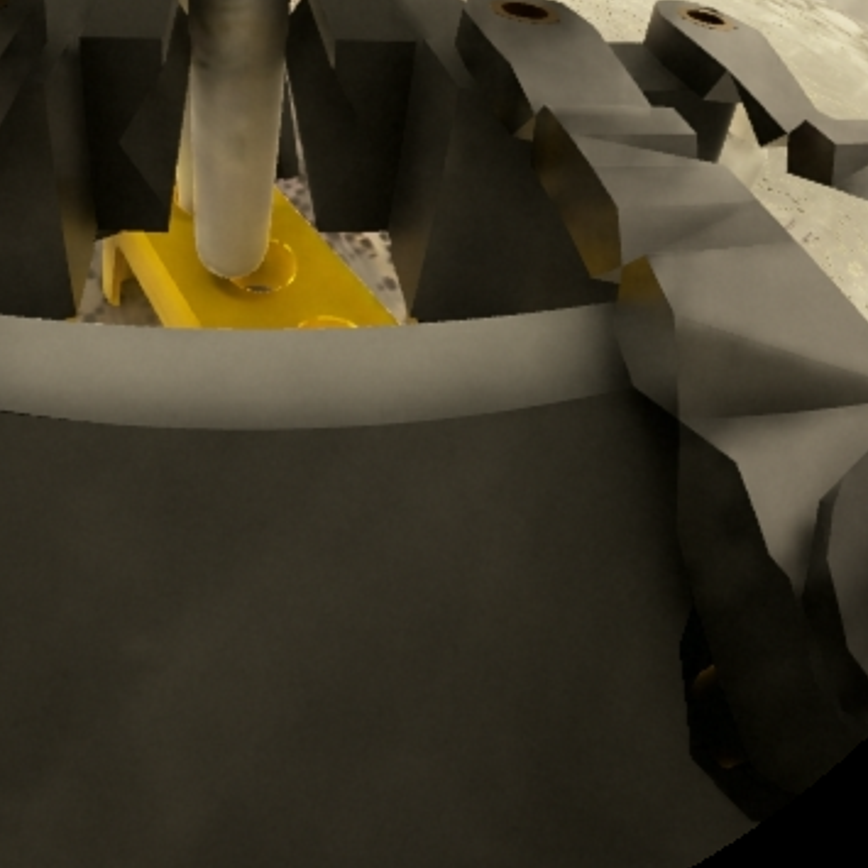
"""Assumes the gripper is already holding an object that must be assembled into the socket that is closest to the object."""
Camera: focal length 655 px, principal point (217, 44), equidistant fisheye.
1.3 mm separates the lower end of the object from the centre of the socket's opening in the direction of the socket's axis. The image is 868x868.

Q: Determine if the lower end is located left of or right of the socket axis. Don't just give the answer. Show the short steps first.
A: Lower end at (231, 259), socket at (260, 263)
Gap along the axis ≈ 1.3 mm
Pushed straight in, it lands at (231, 262)
Its miss has a component of 29.5 px left
Scale that way ≈ 4.46 px/mm
Offset = 29.5 / 4.46 = 6.6 mm
So: left
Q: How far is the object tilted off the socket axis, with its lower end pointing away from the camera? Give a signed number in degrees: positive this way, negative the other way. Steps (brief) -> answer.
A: Lower end at (231, 259)
50 mm back along its center line: (237, 75)
If it were straight, that would be at (234, 67)
The difference has a component of 7.8 px towards the camera
At about 2.94 px/mm, that's 7.8 / 2.94 = 2.7 mm
Its rear end leans asin(2.7 / 50) = 3° that way, so its lower end points away from the camera
So: 3
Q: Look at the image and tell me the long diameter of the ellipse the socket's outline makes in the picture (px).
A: 71 px
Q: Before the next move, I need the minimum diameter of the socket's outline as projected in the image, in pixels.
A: 52 px
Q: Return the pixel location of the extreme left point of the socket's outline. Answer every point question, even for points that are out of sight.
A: (224, 262)
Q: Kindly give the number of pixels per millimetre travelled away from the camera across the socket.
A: 3.2
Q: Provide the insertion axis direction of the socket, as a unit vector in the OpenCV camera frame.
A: [0.00, 0.88, 0.48]
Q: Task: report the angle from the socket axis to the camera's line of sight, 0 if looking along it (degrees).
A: 42°
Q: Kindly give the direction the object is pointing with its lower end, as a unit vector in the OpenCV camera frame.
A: [-0.01, 0.85, 0.53]
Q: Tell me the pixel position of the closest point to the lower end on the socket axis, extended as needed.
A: (261, 259)
